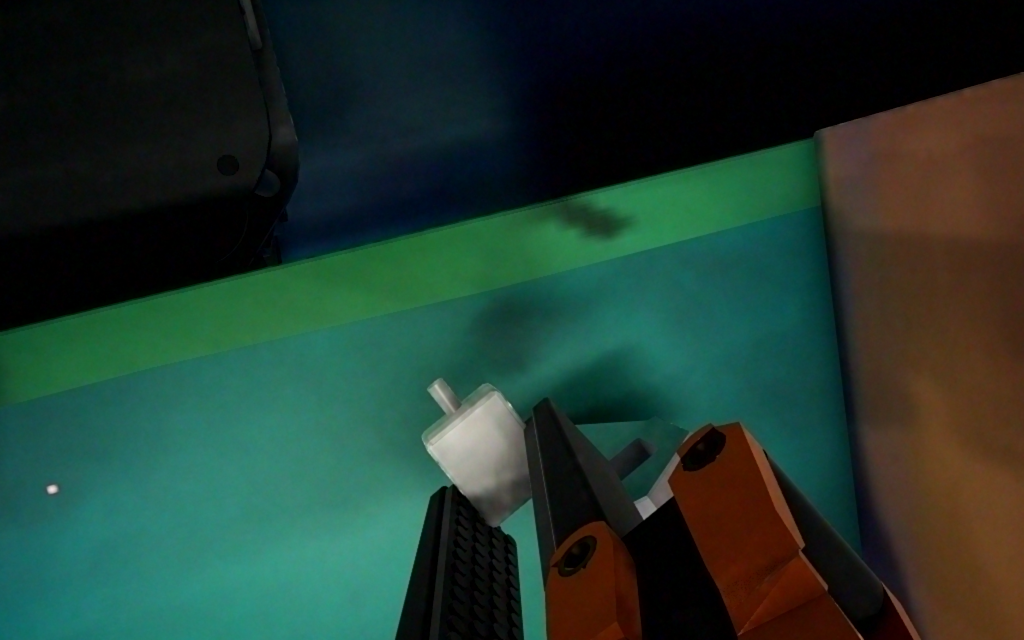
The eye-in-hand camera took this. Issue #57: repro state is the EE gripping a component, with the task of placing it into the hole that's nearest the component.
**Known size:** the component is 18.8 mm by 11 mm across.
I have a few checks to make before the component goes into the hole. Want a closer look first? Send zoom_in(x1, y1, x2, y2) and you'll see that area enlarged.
zoom_in(320, 210, 750, 640)
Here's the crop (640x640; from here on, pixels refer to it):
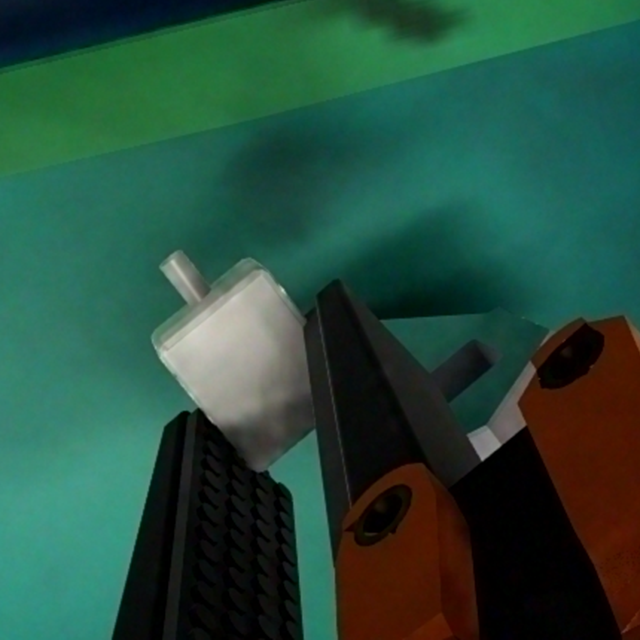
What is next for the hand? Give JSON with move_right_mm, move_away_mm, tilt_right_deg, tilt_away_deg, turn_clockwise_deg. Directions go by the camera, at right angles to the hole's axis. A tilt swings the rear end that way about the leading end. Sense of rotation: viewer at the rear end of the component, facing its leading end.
{"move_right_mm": 19.2, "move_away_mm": 15.6, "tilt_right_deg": 0, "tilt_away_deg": 1, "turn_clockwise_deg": 0}
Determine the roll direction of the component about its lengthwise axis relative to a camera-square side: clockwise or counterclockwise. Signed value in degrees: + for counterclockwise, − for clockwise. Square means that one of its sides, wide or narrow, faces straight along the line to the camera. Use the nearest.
0
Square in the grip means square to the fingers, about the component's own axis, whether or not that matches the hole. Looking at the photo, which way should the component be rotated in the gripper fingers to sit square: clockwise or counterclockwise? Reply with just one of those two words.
clockwise
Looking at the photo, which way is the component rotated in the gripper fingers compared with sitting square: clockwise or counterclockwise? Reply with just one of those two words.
counterclockwise
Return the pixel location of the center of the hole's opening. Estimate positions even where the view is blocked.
(437, 389)
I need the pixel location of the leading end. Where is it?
(302, 424)
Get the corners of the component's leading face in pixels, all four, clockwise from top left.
(244, 455), (342, 373), (363, 391), (258, 480)
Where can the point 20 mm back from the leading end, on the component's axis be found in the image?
(217, 317)
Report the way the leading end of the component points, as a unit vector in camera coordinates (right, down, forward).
[0.60, 0.78, 0.17]
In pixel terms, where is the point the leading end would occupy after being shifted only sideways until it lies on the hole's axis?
(382, 317)
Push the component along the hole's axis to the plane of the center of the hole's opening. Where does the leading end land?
(363, 502)
